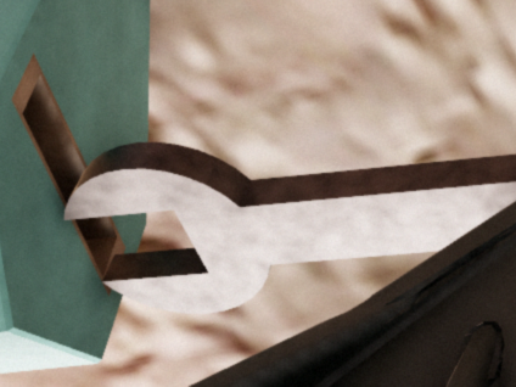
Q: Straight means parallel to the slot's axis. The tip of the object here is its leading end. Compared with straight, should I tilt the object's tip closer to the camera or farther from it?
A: Closer to the camera.
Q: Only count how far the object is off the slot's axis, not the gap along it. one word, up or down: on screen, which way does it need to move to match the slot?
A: up
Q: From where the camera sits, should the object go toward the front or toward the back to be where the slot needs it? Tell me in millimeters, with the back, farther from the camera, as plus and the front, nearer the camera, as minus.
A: -2.1 mm
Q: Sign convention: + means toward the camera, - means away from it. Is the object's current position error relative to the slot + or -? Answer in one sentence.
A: The error is -.
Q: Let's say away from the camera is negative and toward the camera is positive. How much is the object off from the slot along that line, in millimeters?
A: -2.1 mm
